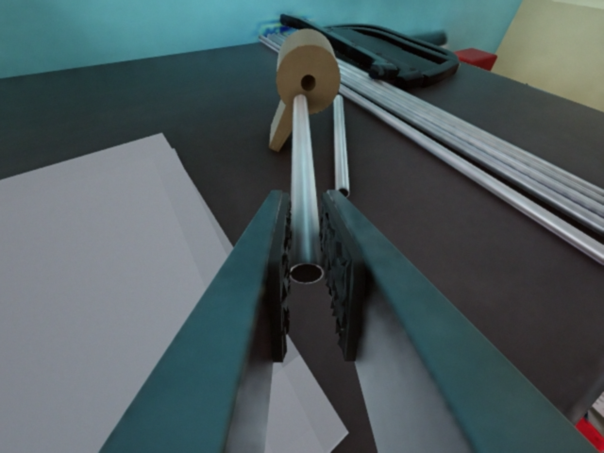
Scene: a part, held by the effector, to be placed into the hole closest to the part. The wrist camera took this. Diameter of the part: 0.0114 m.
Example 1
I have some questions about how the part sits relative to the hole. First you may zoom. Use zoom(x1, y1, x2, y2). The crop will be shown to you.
zoom(250, 40, 350, 140)
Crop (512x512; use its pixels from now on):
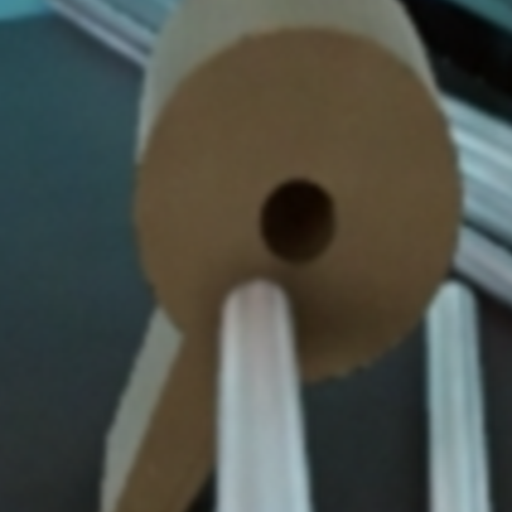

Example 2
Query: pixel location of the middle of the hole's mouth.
[298, 222]

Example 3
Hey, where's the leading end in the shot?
[256, 317]

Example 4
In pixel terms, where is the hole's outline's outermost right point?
[337, 217]

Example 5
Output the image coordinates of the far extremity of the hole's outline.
[301, 263]

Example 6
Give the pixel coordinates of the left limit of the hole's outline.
[259, 227]

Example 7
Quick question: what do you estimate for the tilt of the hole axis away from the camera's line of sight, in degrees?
20

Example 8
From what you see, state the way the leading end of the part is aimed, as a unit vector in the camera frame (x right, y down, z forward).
[-0.02, -0.69, 0.72]

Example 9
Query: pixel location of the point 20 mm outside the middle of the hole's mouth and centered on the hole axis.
[304, 276]

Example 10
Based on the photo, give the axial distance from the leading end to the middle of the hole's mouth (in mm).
3.4

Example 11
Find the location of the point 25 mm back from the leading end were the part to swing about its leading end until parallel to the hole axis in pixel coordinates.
[261, 390]

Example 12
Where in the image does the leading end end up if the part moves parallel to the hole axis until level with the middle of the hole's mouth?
[256, 308]

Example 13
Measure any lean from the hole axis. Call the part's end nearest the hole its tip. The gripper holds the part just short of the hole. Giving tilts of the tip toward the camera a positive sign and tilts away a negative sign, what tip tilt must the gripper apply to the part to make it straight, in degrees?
+7°

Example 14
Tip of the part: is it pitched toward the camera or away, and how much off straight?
Away, 7°

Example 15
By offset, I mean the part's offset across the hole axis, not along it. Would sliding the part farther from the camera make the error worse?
Yes

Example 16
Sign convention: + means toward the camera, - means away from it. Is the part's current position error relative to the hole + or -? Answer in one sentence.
The error is -.
